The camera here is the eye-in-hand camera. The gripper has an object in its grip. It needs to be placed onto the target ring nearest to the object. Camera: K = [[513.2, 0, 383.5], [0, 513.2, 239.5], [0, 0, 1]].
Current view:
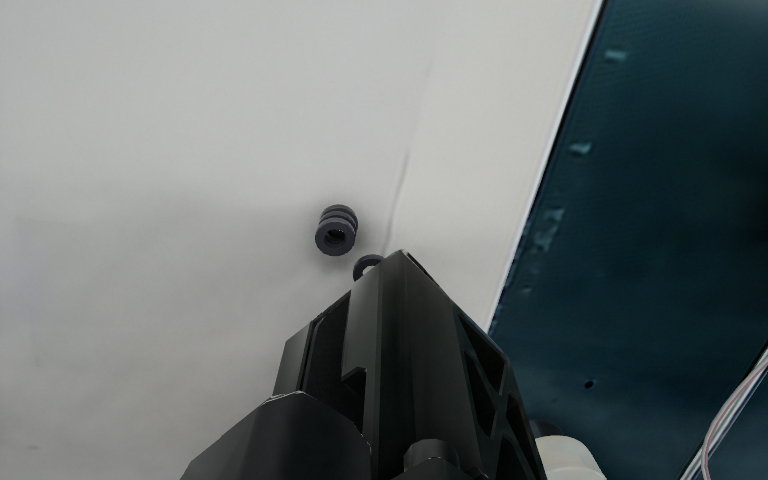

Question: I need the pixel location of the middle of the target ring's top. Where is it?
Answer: x=335, y=239
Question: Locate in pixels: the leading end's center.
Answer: x=372, y=271
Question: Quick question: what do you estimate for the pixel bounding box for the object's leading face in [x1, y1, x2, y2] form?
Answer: [353, 253, 392, 288]
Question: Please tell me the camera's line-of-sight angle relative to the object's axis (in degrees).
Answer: 29
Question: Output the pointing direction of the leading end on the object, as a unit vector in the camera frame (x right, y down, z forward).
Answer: [0.00, -0.43, 0.90]
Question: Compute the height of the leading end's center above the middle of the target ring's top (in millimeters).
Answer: 2
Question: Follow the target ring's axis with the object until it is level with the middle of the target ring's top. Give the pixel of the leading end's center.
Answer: x=372, y=266
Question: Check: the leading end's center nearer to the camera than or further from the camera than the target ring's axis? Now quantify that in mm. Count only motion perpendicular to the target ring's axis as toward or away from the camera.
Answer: 8 mm further
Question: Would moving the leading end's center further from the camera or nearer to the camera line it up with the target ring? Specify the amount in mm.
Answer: 8 mm nearer
